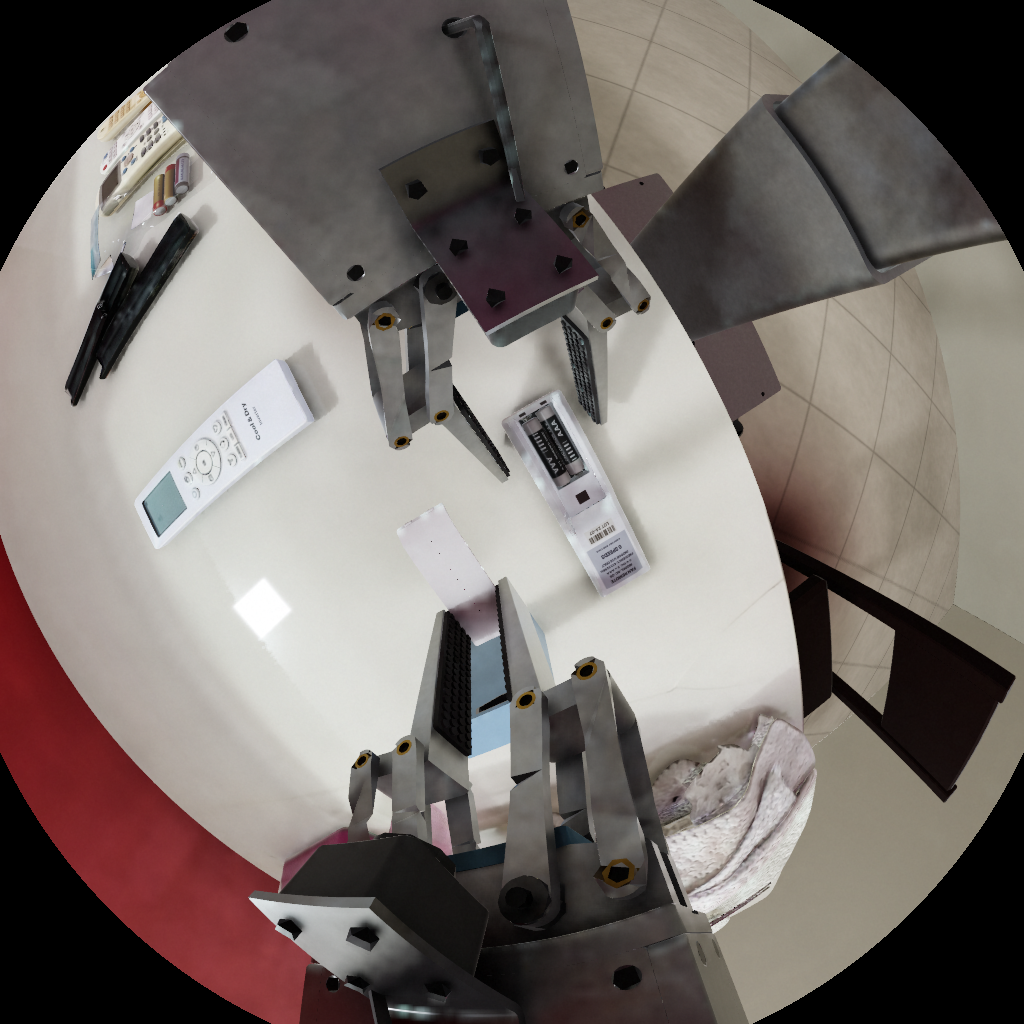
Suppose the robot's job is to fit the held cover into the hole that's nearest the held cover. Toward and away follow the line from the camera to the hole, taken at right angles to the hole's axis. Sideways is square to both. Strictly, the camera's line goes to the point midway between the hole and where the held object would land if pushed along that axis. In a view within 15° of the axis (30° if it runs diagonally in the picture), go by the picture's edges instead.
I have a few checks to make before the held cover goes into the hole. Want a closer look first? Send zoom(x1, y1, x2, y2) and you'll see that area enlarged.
zoom(310, 460, 640, 790)
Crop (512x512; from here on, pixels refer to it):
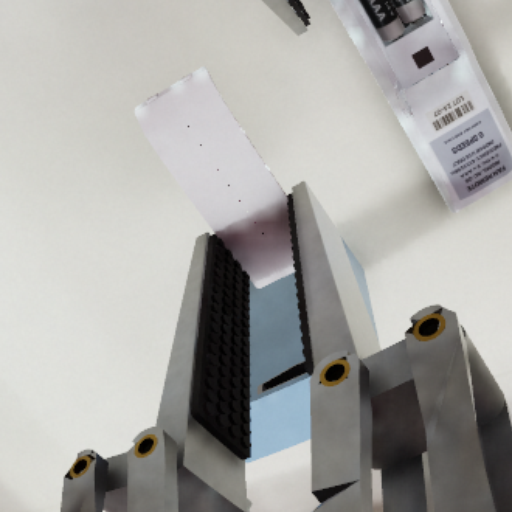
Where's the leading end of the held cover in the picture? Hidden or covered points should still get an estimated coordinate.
[292, 271]
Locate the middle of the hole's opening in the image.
[297, 370]
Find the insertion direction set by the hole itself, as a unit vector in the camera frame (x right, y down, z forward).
[0.51, 0.83, 0.22]
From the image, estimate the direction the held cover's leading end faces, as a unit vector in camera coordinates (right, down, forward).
[0.50, 0.83, 0.24]
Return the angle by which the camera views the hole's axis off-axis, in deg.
56°
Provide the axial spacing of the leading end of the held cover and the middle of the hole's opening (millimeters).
30 mm
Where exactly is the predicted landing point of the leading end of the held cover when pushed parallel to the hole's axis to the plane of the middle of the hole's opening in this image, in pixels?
[339, 333]
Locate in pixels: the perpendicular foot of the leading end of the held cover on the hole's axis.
[246, 309]
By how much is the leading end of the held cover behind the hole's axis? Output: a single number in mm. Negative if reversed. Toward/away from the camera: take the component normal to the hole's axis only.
3
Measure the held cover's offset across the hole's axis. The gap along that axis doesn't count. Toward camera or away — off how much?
3 mm away from the camera.
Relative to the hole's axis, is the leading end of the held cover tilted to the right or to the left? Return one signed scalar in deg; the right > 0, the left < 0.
-1
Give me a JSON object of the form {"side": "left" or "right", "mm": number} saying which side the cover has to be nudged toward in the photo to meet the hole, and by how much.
{"side": "left", "mm": 19}
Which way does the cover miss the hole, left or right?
right
